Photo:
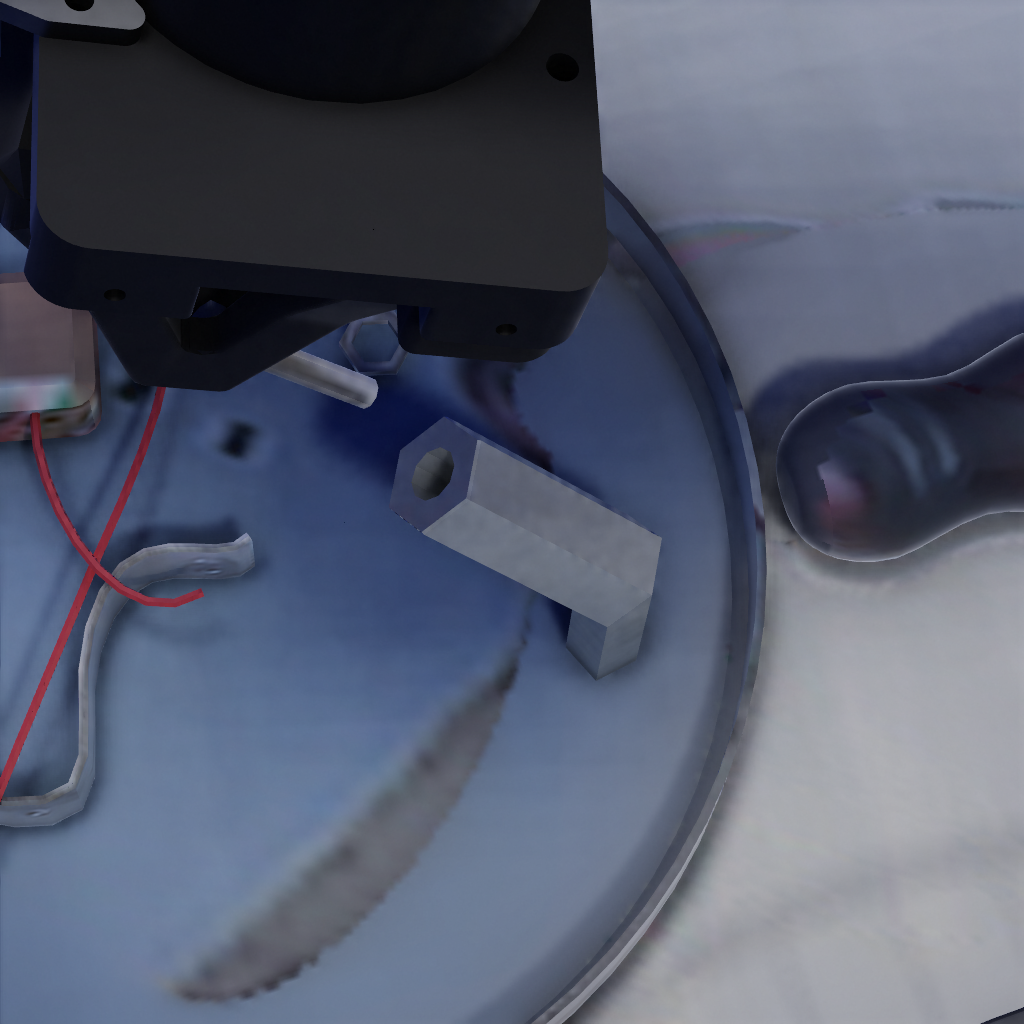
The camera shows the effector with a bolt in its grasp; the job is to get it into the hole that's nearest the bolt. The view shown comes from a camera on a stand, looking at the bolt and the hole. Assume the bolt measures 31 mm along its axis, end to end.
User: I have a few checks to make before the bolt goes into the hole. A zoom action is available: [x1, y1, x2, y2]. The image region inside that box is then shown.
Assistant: [220, 310, 510, 600]
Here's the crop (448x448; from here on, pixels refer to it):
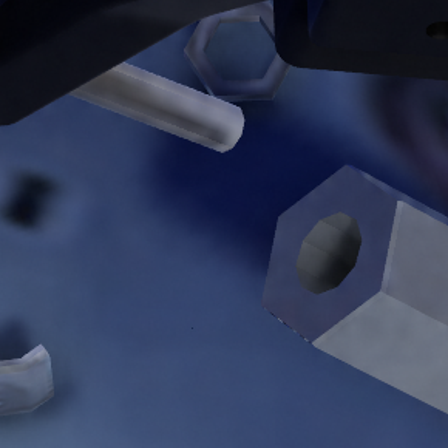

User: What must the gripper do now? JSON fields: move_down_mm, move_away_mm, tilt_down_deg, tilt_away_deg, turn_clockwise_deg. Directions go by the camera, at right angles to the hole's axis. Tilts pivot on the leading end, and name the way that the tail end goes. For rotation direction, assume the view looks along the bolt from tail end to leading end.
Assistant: {"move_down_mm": 6.0, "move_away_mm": -6.9, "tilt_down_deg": -6, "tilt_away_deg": -1, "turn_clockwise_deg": 0}

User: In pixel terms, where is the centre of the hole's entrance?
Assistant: (328, 253)

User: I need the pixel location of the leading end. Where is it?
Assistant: (227, 128)

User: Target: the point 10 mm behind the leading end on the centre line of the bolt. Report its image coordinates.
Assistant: (148, 98)

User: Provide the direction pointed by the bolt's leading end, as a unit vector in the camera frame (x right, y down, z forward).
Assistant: [0.71, 0.26, 0.65]

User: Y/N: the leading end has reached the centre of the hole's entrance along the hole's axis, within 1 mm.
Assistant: No

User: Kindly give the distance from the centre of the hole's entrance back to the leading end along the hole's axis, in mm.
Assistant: 12.6

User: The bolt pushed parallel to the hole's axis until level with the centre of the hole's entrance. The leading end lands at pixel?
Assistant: (316, 176)

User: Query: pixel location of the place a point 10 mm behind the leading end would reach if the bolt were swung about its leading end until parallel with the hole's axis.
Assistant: (154, 89)

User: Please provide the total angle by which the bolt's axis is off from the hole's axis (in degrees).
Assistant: 6
